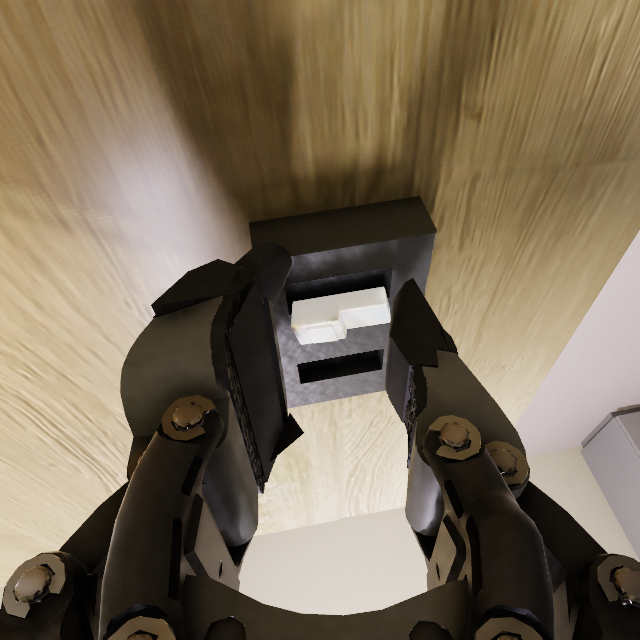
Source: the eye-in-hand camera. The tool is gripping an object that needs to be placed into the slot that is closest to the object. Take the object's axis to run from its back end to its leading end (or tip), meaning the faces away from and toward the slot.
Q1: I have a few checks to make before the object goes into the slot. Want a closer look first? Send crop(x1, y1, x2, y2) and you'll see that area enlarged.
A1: crop(220, 220, 420, 420)
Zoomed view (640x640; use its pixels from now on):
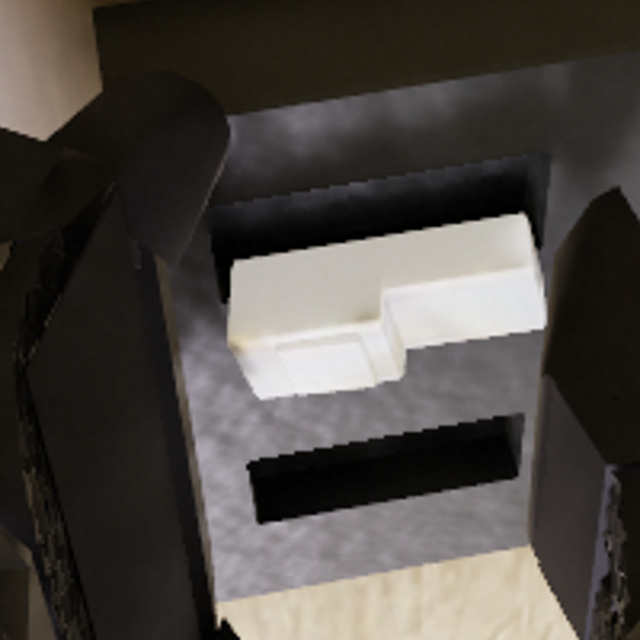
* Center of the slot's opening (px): (381, 230)
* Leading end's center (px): (387, 267)
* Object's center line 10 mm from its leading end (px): (389, 360)
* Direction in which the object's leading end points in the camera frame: [0.01, -0.79, 0.61]
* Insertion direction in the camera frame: [-0.18, -0.77, 0.61]
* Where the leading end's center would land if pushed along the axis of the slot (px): (378, 235)
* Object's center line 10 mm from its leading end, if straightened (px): (412, 357)
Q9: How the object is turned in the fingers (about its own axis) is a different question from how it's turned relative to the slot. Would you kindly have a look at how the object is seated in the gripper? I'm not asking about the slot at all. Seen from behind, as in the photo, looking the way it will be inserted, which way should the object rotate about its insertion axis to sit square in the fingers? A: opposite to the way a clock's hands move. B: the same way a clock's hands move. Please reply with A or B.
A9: B
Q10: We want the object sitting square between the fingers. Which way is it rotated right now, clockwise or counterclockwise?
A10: Right now it's rotated counterclockwise, by 12°.
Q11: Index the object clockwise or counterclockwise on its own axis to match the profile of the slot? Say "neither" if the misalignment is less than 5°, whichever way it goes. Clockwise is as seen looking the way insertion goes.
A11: Clockwise
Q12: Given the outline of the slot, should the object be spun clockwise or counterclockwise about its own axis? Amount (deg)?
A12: 13° clockwise
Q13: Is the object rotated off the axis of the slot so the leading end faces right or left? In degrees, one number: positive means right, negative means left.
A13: 11
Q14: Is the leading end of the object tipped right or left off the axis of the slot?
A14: Right
